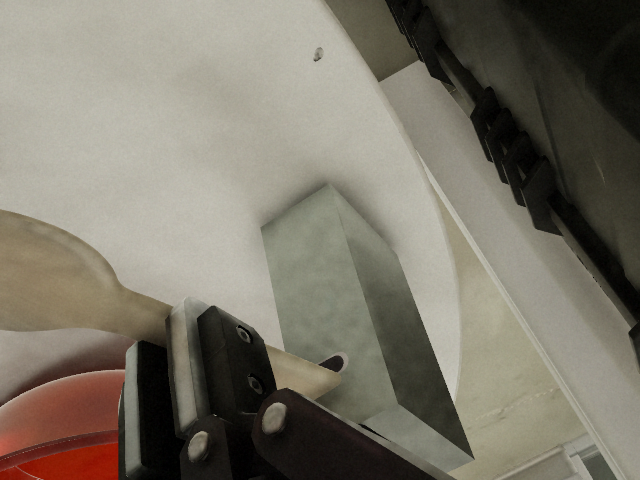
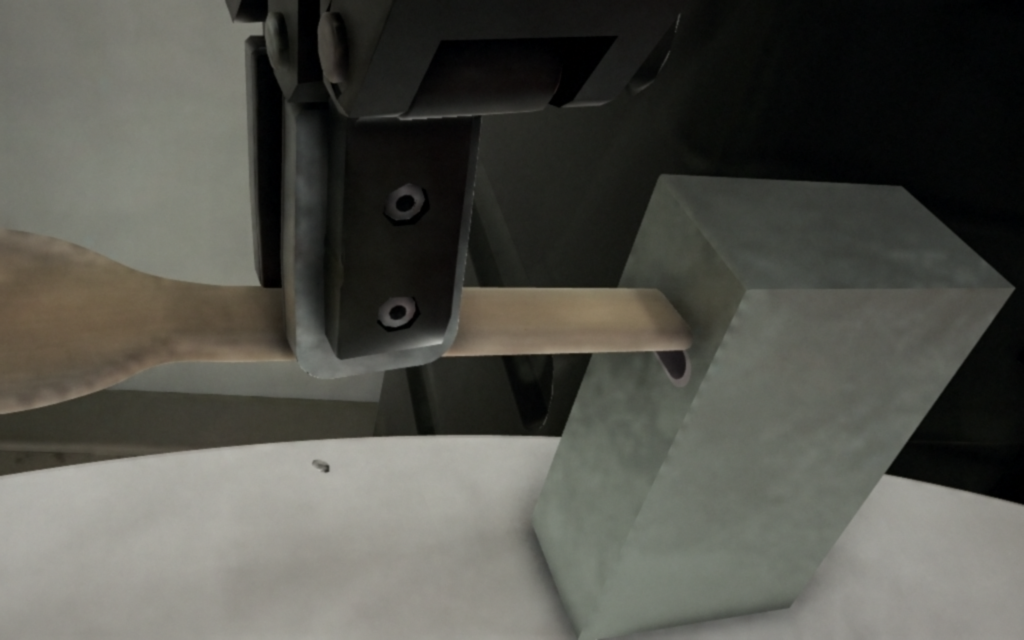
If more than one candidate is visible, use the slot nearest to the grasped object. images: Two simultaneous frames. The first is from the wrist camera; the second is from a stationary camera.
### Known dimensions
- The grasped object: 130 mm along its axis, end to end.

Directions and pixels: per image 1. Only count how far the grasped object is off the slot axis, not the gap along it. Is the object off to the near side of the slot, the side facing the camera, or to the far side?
near
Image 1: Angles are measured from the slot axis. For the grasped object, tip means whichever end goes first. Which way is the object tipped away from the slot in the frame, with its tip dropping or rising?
rising
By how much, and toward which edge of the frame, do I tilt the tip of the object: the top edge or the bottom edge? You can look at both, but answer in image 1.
8° toward the bottom edge
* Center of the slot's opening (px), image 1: (323, 370)
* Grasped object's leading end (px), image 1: (324, 387)
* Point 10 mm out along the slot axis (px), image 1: (306, 358)
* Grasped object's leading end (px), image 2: (673, 318)
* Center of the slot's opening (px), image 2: (665, 345)
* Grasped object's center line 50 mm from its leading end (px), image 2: (403, 319)
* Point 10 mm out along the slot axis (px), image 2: (615, 347)
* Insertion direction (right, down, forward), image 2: [0.93, -0.02, 0.37]
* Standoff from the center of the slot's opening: 1.1 mm
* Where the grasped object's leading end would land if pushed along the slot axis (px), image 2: (679, 318)
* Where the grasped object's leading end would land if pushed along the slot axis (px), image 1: (326, 389)
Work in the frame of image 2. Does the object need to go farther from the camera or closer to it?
Farther from the camera, by 4.6 mm.
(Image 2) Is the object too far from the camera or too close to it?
Too close to the camera, by 4.6 mm.
